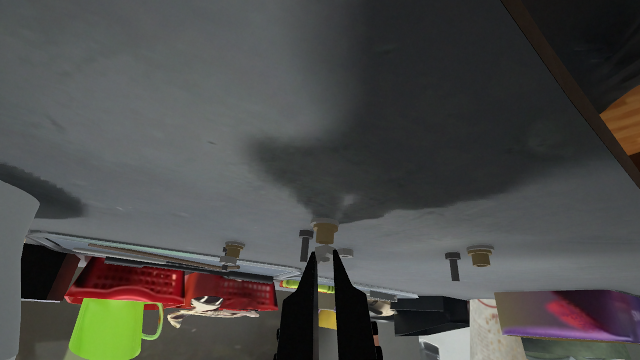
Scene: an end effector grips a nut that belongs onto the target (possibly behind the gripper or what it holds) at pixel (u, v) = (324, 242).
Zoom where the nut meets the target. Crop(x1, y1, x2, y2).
crop(280, 200, 380, 300)
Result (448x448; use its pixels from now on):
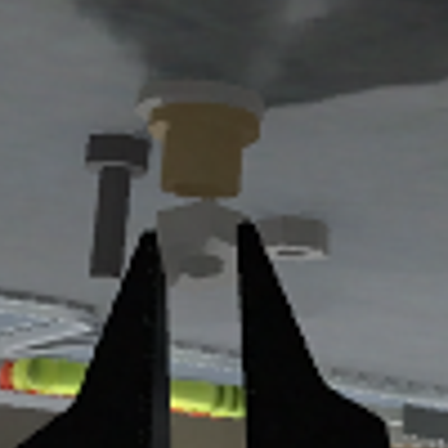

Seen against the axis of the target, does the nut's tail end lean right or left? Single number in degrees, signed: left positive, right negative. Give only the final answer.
-5

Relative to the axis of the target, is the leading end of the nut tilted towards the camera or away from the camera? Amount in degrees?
21° away

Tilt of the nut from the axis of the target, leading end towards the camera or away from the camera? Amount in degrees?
21° away

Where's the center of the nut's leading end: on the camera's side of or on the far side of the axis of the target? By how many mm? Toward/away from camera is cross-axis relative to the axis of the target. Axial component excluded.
Unclear from this view: somewhere between 8 mm to the camera's side and 2 mm to the far side. I'd look again from closer, or from another side.

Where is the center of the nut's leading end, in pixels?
(199, 229)

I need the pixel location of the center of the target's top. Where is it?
(199, 190)

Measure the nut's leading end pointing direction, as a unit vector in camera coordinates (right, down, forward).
[-0.03, -0.69, 0.72]

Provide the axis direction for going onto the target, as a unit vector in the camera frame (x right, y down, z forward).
[0.07, -0.90, 0.43]

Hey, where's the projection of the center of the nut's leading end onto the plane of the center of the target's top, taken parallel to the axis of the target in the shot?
(202, 190)

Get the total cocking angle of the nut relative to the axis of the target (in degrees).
21
